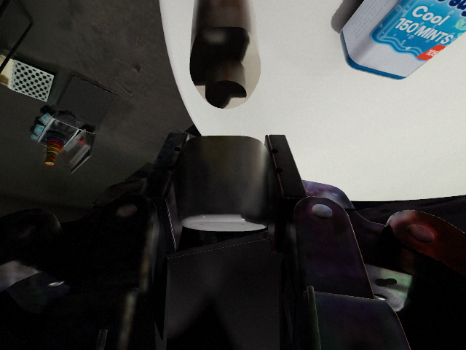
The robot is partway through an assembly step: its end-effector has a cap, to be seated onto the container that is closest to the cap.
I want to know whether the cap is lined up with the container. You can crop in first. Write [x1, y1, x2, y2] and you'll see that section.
[90, 10, 360, 280]
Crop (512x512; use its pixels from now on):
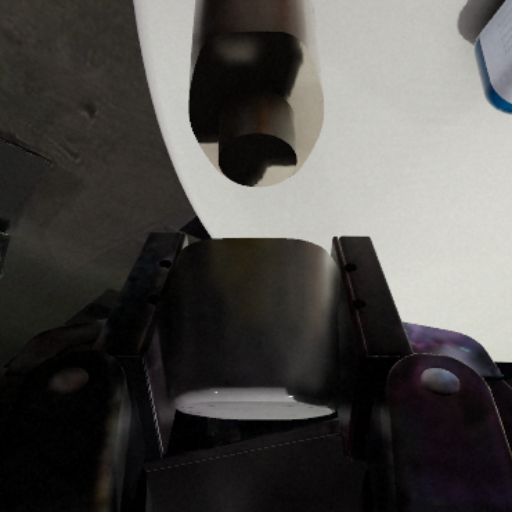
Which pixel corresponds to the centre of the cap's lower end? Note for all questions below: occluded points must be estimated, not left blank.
(258, 288)
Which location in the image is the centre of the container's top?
(258, 162)
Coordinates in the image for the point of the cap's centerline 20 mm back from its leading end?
(257, 394)
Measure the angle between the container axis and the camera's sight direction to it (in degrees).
50 deg
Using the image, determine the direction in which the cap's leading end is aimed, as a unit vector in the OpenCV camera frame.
[0.00, -0.96, 0.28]
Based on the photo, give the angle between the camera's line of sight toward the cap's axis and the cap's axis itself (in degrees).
71 deg
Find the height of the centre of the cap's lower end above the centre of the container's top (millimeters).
34.2 mm
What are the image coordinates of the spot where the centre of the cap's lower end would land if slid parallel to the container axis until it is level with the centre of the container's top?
(256, 147)
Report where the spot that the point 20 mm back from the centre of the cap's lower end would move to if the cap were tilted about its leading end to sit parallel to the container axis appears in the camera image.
(259, 391)
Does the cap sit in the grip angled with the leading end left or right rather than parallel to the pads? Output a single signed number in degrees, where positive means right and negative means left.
0
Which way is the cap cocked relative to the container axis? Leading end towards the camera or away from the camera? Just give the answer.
Towards
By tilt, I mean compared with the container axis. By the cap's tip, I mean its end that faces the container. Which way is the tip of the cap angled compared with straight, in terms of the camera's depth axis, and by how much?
Toward the camera, 7°
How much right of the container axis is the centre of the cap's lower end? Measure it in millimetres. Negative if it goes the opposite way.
-0.4
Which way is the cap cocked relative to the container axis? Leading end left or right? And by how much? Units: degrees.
Right, 1 deg
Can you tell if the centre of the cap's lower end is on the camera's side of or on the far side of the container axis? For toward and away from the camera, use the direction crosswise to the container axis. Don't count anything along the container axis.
Camera's side
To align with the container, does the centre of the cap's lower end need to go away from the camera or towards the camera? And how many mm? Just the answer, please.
Away, 5.0 mm
